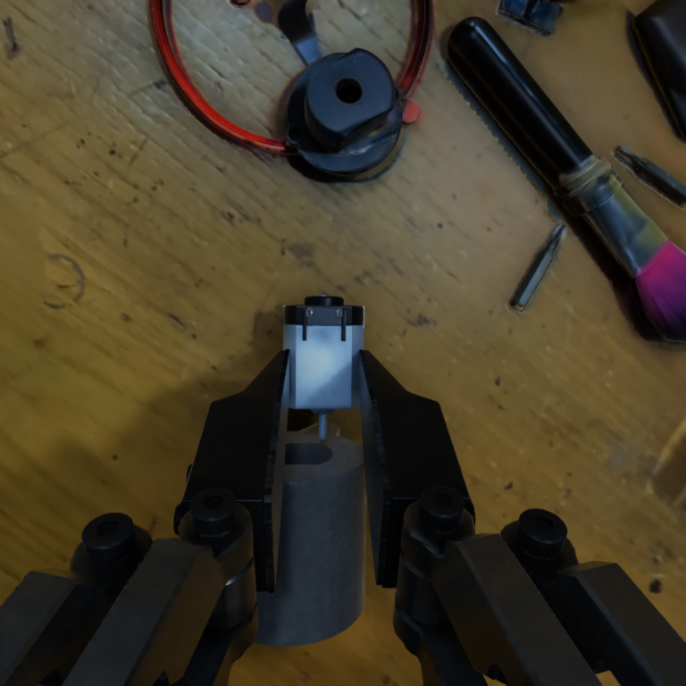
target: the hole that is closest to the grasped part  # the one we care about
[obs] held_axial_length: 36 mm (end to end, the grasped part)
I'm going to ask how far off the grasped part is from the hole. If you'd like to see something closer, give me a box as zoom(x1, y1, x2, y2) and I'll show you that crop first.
zoom(180, 220, 470, 510)
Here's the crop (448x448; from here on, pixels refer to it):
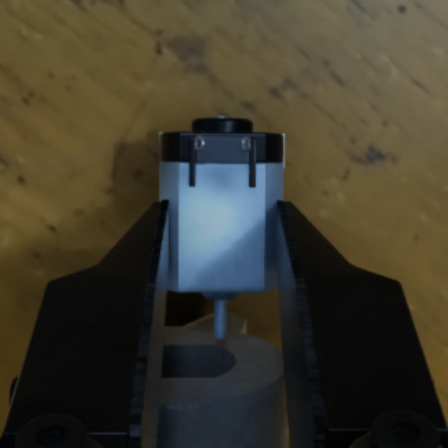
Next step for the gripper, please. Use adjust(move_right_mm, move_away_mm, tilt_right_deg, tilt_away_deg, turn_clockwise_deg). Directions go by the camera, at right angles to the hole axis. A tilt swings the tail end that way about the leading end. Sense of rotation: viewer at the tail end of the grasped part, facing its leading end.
adjust(-7.9, -2.0, 0, -7, 0)
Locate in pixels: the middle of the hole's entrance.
[171, 360]
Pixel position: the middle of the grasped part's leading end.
[220, 338]
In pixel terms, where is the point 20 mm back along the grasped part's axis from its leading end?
[221, 216]
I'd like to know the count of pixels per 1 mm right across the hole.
6.2
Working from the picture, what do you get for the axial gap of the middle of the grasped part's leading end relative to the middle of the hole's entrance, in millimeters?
3.0
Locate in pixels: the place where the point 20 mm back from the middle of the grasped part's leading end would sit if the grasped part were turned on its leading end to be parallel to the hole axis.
[221, 218]
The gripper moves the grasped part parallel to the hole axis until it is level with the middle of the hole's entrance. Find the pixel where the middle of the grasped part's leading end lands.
[220, 356]
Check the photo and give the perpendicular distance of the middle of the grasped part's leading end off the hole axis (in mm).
8.1
